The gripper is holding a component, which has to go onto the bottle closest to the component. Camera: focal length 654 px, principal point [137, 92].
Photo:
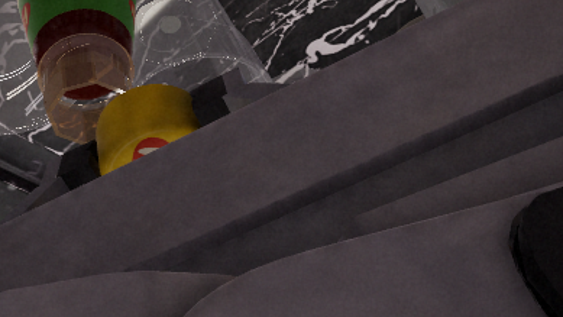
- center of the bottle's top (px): [90, 114]
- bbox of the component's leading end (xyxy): [95, 82, 206, 170]
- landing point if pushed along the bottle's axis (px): [146, 103]
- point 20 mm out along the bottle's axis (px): [96, 163]

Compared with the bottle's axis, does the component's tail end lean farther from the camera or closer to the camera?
closer
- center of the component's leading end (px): [151, 128]
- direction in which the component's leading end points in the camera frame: [-0.11, -0.58, 0.81]
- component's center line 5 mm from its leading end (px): [154, 140]
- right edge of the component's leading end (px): [206, 120]
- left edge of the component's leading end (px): [96, 137]
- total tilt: 5°
